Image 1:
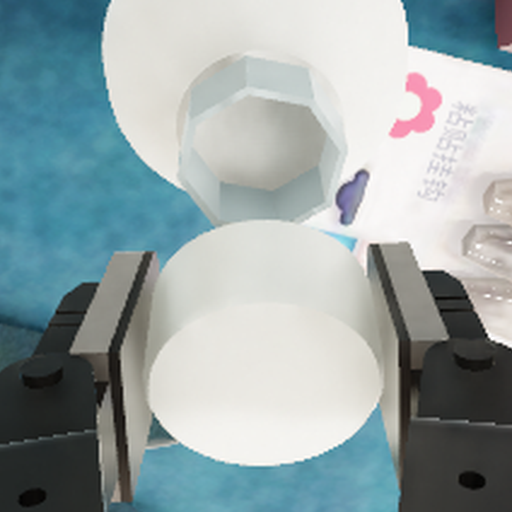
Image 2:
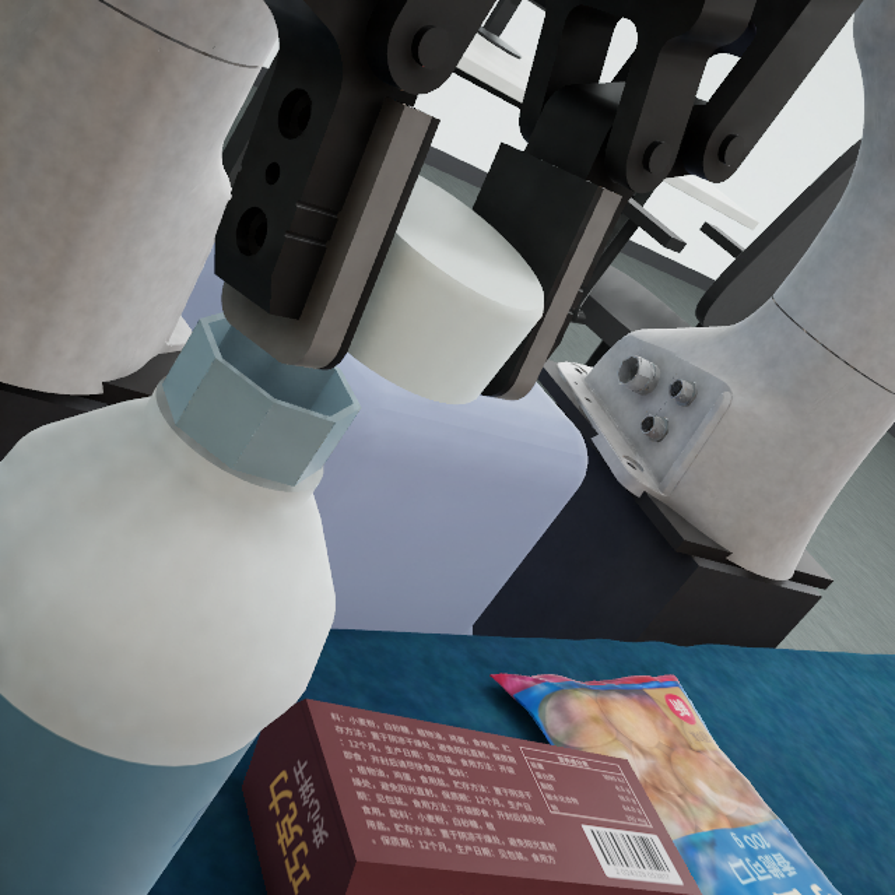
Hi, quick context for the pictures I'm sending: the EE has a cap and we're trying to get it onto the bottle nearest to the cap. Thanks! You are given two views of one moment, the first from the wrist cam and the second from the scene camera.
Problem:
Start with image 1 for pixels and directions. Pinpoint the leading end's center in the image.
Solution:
(262, 307)

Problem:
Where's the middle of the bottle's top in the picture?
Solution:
(262, 165)

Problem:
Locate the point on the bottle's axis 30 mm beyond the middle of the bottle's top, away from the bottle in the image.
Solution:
(267, 265)

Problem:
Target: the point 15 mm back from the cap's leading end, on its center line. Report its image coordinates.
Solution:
(264, 377)

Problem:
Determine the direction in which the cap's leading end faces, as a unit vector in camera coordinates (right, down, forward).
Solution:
[-0.04, -0.51, 0.86]

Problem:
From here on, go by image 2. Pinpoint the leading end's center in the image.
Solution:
(386, 322)

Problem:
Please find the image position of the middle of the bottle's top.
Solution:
(282, 364)

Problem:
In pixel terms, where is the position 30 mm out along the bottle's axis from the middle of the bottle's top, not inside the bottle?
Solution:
(374, 214)

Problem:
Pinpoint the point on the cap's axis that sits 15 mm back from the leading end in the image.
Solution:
(443, 246)

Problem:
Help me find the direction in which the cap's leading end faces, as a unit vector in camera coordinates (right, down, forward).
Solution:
[-0.58, 0.70, 0.42]

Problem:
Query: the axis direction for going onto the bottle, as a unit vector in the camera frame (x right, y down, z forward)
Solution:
[-0.54, 0.76, 0.37]

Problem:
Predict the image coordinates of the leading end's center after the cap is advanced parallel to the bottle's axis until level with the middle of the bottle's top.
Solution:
(322, 421)

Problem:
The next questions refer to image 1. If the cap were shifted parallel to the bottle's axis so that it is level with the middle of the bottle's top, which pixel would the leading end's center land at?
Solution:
(259, 239)

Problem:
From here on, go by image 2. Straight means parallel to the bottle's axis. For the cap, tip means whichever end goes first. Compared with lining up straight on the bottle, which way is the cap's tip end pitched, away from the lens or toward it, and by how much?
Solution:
Away from the lens, 3.8°

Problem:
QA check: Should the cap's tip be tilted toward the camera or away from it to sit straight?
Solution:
The tip should be tilted 3.8° toward the camera.

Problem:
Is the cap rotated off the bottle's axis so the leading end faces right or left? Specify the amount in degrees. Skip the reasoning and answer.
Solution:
Left, 3.3°

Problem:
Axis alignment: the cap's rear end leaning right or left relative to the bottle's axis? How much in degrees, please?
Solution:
Right, 3.3°

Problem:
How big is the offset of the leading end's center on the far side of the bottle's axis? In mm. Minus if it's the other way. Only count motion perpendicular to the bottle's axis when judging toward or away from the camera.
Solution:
-11.5

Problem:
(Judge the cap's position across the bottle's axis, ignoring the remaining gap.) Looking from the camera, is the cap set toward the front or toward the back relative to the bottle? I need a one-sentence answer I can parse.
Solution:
It is set toward the front.
